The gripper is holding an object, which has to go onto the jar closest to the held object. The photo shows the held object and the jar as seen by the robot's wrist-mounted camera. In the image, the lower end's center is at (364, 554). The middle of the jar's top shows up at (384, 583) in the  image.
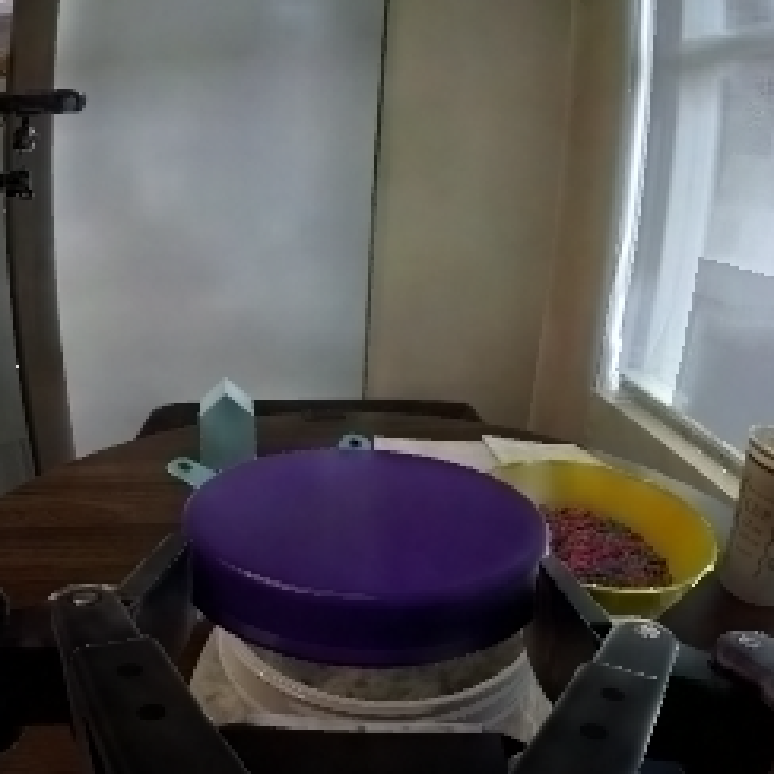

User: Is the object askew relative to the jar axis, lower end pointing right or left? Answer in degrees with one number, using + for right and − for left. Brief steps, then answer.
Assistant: Lower end at (364, 554)
10 mm back along its center line: (366, 519)
If it were straight, that would be at (366, 521)
The difference has a component of 0.3 px left
At about 4.0 px/mm, that's 0.3 / 4.0 = 0.1 mm
Its back end leans asin(0.1 / 10) = 1° that way, so its lower end points right
=> 1
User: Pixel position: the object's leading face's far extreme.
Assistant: (371, 488)
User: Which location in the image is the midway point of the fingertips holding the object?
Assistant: (363, 575)
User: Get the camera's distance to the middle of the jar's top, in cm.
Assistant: 16.1 cm
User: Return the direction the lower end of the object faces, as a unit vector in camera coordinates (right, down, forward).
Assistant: [-0.06, 0.94, 0.33]
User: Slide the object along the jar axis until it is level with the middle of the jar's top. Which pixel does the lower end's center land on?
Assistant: (362, 580)
